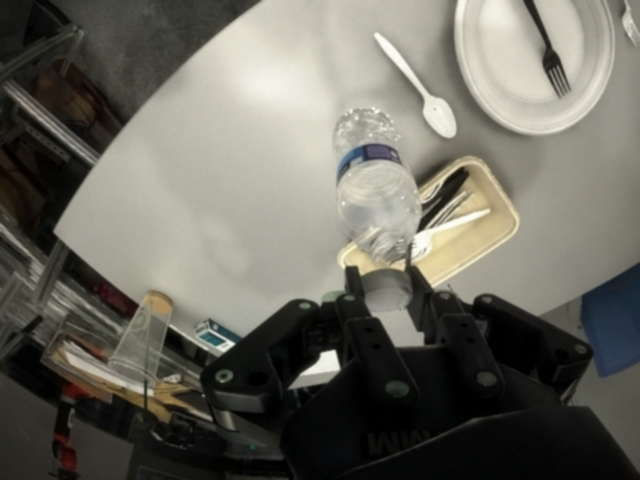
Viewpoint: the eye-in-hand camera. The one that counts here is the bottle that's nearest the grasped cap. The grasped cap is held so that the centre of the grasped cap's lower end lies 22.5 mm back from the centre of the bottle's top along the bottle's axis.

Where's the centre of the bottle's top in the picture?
x=389, y=258
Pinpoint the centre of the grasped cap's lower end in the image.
x=383, y=281
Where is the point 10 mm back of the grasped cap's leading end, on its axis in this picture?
x=385, y=298
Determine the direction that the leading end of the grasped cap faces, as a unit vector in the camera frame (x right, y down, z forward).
[0.01, -0.80, 0.60]
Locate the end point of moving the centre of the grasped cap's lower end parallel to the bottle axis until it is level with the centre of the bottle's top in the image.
x=378, y=252
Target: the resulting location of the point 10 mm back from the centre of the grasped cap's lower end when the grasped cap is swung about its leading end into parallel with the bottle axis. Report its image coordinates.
x=385, y=296
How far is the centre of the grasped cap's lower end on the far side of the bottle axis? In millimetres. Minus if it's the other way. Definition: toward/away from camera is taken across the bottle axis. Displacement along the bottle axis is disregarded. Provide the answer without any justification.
-6.4
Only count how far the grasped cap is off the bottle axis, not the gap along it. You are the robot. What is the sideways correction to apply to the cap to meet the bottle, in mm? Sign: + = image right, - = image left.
+5.9 mm
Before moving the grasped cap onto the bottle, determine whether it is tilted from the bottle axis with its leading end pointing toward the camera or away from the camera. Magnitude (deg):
Toward, 11 deg
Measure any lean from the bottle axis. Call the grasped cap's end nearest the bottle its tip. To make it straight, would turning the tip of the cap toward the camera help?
No
